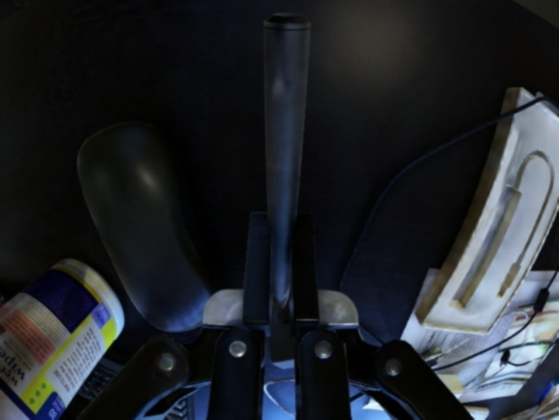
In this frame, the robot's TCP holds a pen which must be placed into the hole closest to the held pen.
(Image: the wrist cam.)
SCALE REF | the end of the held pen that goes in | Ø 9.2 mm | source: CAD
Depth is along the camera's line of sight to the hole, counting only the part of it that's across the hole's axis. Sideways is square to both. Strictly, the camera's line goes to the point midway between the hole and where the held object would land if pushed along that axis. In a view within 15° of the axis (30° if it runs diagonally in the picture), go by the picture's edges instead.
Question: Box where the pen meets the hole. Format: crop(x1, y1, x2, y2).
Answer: crop(230, 270, 330, 370)
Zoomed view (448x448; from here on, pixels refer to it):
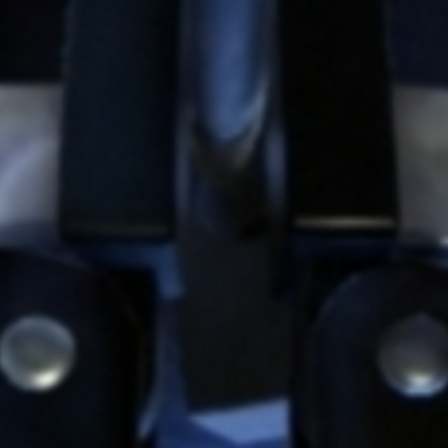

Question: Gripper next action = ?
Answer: Tilt the pen's back end 10.8° to the left, pivoting on its leading end. Move the pen 0.7 mm to the right and 3.3 mm nearer to the camera. Then slide it straight in.
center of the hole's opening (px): (240, 197)
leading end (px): (220, 171)
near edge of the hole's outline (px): (261, 235)
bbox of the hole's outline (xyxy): [196, 154, 285, 240]
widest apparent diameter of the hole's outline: 91 px
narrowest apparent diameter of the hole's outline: 85 px
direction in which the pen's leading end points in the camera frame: [-0.01, 0.68, 0.74]
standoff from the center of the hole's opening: 2.8 mm
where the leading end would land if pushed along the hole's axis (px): (223, 177)
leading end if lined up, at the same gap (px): (237, 191)
